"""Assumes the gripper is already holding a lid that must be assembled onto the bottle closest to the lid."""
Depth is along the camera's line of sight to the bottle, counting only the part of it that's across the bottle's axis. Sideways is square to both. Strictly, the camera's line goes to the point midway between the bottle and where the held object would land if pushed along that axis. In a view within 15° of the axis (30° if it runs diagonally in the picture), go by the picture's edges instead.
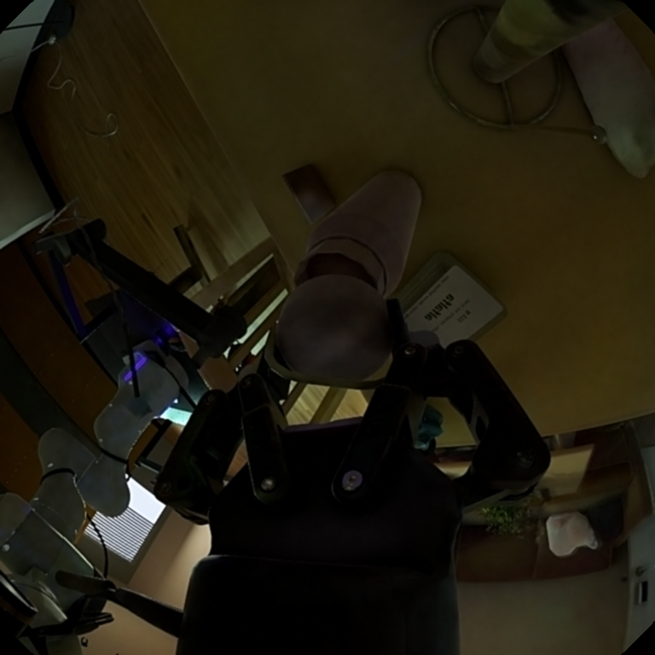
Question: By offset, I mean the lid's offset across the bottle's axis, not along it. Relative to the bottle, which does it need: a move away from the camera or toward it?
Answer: toward

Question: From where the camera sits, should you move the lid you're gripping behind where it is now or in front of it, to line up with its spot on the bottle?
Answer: In front

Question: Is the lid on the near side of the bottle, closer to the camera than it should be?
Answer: No

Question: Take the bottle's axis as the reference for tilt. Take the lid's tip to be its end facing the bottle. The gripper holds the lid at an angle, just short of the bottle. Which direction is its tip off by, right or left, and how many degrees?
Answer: Left, 13 degrees

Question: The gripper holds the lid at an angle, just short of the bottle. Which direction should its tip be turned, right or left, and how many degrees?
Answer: Right, 13 degrees

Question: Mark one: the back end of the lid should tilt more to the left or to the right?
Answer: left

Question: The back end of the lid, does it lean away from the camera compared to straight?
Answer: No

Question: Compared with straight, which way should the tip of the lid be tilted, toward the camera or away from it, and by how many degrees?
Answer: Toward the camera, 10°

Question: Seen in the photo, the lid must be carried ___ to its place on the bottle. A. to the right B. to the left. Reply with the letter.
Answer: B

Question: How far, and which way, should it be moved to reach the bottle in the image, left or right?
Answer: 9 mm left

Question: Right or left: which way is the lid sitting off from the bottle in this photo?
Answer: right
